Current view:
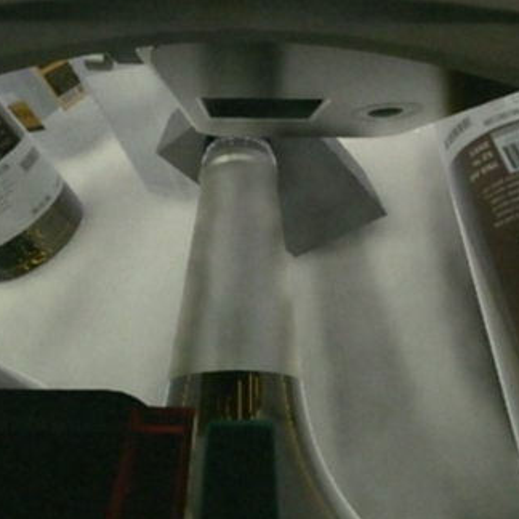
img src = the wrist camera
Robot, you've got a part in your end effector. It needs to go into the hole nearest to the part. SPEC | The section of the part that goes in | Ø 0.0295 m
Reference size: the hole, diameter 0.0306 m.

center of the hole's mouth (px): [238, 152]
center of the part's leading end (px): [239, 156]
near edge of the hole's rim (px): [238, 121]
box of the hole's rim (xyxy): [202, 121, 274, 178]
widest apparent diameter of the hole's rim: 73 px
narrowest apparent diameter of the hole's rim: 57 px
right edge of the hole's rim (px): [275, 152]
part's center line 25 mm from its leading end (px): [238, 210]
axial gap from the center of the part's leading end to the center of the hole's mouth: 2.9 mm
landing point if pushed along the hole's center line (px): [239, 151]
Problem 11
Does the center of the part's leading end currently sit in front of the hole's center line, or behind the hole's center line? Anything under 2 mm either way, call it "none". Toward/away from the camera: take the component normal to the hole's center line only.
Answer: none
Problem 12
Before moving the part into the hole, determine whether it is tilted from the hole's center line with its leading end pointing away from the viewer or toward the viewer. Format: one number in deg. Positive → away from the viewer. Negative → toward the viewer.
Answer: -6
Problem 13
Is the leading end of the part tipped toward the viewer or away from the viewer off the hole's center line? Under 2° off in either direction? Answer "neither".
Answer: toward
